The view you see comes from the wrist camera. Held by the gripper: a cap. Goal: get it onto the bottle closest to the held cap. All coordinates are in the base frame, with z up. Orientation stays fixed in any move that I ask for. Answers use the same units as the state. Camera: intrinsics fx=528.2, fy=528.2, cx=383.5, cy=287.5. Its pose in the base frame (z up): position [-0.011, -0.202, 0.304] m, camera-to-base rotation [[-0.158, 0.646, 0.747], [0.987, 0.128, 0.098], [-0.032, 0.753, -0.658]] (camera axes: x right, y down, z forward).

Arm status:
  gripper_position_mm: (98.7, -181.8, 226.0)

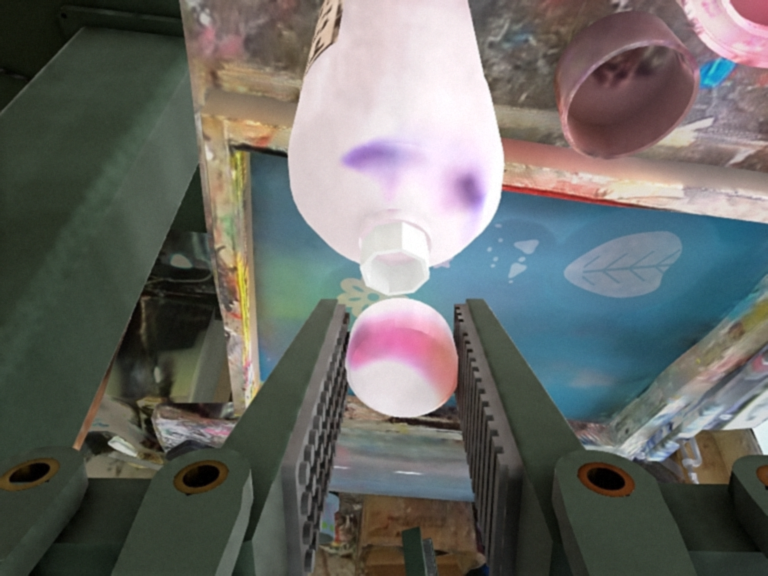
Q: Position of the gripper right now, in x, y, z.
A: (98.7, -181.8, 226.0)
